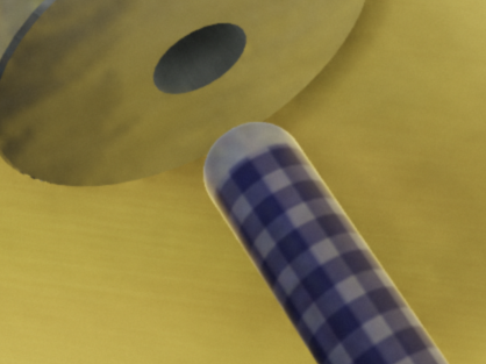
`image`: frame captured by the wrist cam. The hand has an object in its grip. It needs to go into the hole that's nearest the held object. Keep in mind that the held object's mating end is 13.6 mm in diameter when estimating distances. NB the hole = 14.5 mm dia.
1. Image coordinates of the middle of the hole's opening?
[200, 59]
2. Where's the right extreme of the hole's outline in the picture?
[245, 32]
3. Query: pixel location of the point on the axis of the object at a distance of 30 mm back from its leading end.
[345, 311]
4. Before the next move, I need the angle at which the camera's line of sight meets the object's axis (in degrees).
56°
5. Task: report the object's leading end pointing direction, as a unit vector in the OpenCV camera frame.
[-0.53, -0.70, 0.48]
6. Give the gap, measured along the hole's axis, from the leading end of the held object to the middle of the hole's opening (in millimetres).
12.2 mm
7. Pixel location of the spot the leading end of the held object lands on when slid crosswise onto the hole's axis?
[244, 125]
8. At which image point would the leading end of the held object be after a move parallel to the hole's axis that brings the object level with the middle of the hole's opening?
[191, 73]
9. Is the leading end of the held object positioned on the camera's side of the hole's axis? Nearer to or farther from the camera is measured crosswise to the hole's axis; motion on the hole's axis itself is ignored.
No
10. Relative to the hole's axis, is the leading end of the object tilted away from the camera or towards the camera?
Away
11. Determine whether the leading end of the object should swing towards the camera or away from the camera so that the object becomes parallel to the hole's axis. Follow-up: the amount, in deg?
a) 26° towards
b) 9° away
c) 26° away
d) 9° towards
d
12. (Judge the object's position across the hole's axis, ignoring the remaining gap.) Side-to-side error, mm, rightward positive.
-2.1 mm
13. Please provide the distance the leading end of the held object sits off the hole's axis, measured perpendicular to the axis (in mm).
2.8 mm
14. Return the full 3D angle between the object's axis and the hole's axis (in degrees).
9°
